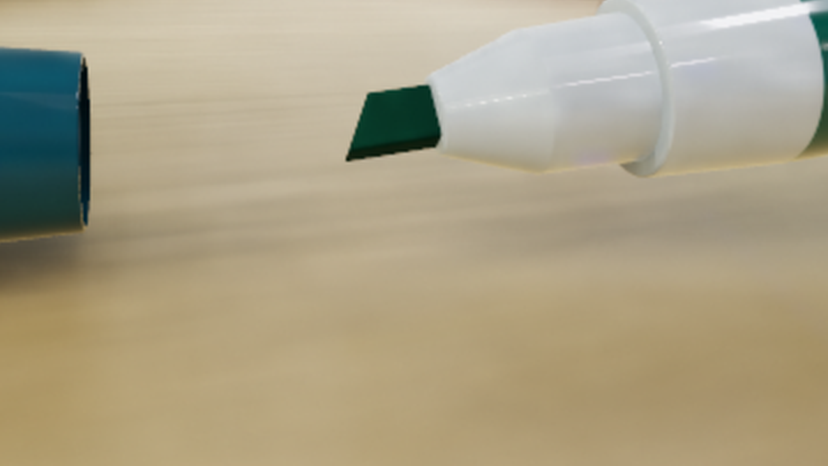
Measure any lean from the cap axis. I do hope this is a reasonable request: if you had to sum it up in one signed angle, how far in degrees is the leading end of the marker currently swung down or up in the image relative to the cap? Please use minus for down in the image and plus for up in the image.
-7°

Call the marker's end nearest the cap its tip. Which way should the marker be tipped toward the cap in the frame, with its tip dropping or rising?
rising

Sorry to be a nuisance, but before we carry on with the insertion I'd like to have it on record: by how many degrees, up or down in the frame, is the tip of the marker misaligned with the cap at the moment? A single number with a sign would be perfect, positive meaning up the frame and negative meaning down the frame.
-7°
